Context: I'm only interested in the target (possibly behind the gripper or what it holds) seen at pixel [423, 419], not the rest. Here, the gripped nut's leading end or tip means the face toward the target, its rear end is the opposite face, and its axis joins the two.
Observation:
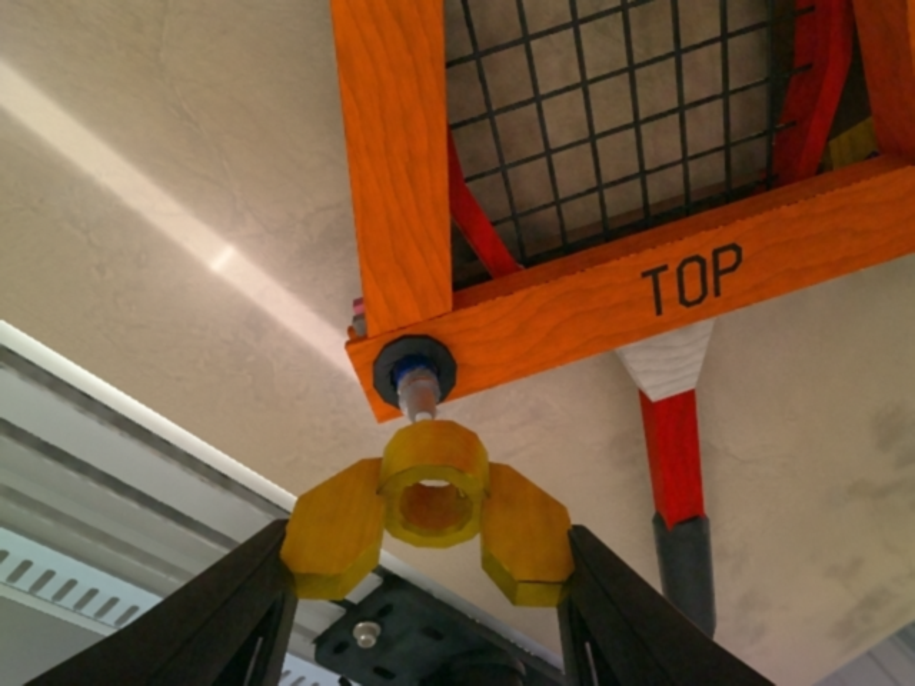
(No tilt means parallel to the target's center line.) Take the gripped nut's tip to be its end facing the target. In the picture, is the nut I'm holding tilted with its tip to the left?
No
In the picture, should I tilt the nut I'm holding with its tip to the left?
Yes
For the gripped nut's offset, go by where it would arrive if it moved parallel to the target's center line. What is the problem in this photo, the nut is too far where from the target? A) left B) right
B
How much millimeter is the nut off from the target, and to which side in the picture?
1 mm to the right
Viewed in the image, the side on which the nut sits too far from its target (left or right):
Right
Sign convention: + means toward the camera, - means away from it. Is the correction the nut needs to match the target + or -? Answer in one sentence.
The correction is -.
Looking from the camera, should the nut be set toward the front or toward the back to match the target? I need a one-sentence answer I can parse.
It should be set toward the back.
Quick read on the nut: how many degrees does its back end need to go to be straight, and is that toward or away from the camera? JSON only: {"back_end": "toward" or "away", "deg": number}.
{"back_end": "toward", "deg": 2}
